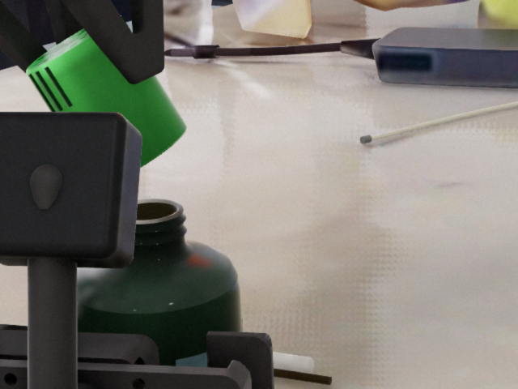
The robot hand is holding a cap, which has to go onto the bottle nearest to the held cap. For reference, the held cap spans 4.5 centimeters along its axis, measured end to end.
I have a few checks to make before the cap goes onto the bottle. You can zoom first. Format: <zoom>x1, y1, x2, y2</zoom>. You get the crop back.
<zoom>0, 0, 290, 290</zoom>
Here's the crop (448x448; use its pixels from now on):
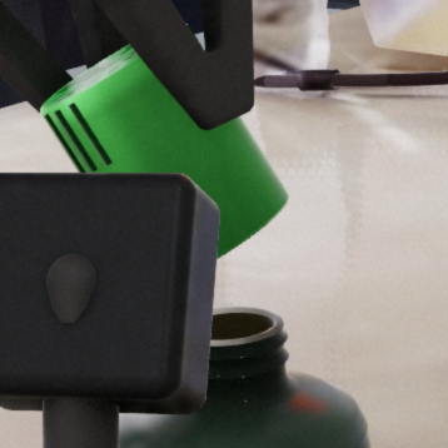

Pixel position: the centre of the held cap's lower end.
(219, 238)

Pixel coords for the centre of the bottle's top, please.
(228, 323)

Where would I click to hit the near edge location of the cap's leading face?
(218, 258)

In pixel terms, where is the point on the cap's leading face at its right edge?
(290, 196)

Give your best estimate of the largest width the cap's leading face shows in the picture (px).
165

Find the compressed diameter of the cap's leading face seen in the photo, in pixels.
33

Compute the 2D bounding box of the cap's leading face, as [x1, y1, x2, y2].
[148, 193, 289, 285]

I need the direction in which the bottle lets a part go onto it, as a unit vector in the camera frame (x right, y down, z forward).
[0.05, 0.95, 0.31]

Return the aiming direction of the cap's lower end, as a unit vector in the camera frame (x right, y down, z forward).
[0.50, 0.82, 0.26]

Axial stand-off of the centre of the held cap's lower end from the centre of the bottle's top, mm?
20.1 mm

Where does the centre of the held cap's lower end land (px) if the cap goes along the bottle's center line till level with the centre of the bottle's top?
(226, 324)

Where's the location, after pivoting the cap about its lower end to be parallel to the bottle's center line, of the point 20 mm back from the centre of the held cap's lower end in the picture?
(212, 151)

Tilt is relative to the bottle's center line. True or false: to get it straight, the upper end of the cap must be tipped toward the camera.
True

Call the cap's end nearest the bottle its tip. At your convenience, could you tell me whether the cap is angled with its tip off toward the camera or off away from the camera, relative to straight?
Toward

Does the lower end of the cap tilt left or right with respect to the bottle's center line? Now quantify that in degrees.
27° right
